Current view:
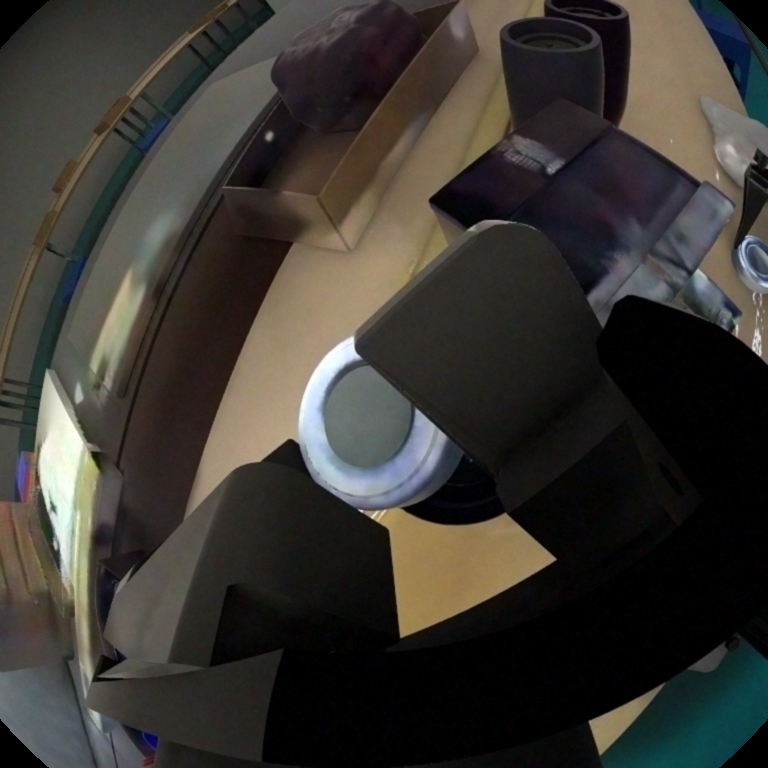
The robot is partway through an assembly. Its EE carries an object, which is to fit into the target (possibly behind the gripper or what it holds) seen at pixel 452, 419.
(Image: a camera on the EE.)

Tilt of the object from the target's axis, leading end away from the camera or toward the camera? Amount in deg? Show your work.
Leading end at (387, 421)
10 mm back along its center line: (371, 417)
If it were straight, that would be at (375, 418)
The difference has a component of 4.6 px away from the camera
At about 2.82 px/mm, that's 4.6 / 2.82 = 1.6 mm
Its rear end leans asin(1.6 / 10) = 9° that way, so its leading end points toward the camera
So: Toward, 9°
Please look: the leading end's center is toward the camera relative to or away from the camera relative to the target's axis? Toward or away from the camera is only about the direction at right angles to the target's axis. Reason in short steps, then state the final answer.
Leading end at (387, 421), target at (452, 419)
Gap along the axis ≈ 5.9 mm
Pushed straight in, it lands at (393, 423)
Its miss has a component of 55.6 px away from the camera
Scale that way ≈ 2.7 px/mm
Offset = 55.6 / 2.7 = 20.6 mm
So: Away
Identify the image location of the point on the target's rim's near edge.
(538, 447)
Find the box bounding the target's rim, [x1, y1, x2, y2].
[371, 334, 542, 508]
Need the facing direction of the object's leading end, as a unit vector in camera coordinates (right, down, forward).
[0.51, 0.23, 0.83]
